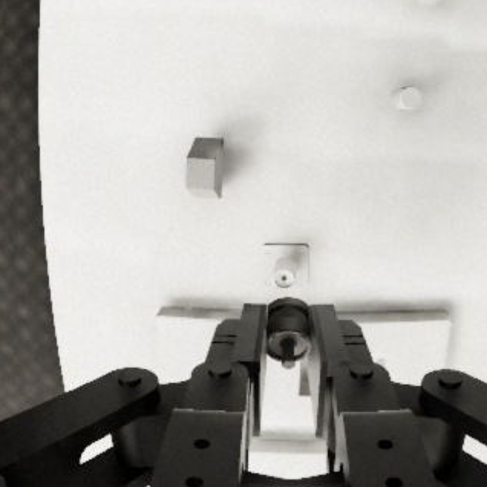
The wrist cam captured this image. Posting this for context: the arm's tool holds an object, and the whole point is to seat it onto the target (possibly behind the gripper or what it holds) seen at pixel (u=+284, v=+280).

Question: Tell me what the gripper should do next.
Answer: Swing the object's back end 2.6° to the left and 15.6° nearer to the camera, pivoting on its leading end. Shift the object 2 mm to the left and 3 mm nearer to the camera. Then push it straight on.
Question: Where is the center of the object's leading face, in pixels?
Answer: x=287, y=314
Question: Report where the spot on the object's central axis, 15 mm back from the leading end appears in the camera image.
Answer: x=288, y=347
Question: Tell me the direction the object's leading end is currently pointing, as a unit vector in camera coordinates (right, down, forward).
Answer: [0.05, -0.36, 0.93]
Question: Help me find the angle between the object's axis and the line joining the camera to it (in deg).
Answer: 39.8
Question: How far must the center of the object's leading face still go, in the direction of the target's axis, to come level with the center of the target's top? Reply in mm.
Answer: 24 mm
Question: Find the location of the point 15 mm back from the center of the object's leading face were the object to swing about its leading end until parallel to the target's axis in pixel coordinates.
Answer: x=286, y=336
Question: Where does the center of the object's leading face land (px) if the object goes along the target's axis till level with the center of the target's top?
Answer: x=289, y=287
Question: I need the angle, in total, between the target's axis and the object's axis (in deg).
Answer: 15.8
